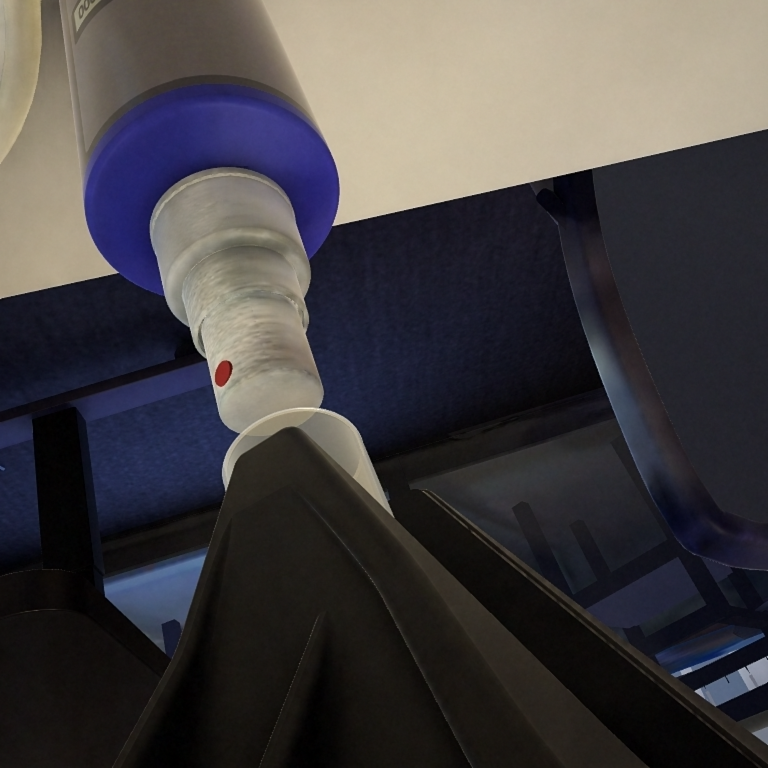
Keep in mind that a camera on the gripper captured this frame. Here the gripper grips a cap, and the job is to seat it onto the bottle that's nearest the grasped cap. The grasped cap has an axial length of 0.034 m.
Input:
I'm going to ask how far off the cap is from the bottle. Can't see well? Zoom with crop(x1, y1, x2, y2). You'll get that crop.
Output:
crop(170, 310, 400, 540)
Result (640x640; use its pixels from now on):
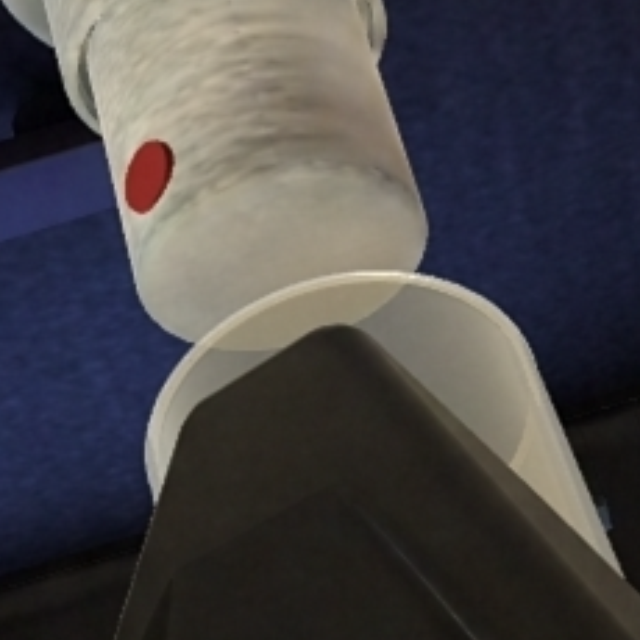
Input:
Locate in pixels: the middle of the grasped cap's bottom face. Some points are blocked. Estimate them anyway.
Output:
(347,430)
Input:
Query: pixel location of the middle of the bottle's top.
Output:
(287,269)
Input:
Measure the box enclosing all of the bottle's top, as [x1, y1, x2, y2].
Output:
[139, 172, 429, 358]
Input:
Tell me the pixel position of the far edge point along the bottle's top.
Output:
(310,348)
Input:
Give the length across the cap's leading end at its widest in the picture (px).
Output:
403
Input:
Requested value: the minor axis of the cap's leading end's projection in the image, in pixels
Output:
295
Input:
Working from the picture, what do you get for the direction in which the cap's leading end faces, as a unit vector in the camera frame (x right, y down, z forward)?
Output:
[-0.29, -0.56, 0.77]
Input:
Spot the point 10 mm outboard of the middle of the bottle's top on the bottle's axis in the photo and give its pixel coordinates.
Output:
(327,409)
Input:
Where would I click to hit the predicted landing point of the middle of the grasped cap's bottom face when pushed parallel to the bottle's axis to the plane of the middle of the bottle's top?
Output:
(300,269)
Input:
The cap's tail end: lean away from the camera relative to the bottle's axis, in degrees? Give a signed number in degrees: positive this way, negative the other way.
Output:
-17
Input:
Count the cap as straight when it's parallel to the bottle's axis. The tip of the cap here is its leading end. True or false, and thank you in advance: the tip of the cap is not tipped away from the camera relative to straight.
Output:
False
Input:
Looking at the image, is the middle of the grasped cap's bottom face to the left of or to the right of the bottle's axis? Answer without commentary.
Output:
Right
